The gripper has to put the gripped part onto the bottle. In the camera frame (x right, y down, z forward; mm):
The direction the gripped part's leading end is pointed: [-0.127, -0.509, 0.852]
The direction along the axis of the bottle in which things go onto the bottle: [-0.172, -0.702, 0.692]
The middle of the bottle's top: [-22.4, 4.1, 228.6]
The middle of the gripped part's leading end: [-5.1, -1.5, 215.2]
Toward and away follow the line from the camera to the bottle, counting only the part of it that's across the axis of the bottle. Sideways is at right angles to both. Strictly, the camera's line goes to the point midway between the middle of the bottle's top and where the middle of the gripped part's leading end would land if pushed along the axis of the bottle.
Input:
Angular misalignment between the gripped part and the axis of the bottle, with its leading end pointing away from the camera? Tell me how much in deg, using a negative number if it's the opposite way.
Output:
15
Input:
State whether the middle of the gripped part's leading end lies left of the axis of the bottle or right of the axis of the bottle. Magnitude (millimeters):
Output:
right, 17.2 mm
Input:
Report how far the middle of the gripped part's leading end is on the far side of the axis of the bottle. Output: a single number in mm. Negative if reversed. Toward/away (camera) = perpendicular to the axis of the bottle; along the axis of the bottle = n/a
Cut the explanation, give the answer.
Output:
-12.1
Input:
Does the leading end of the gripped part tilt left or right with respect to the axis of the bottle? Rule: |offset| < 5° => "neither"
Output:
neither
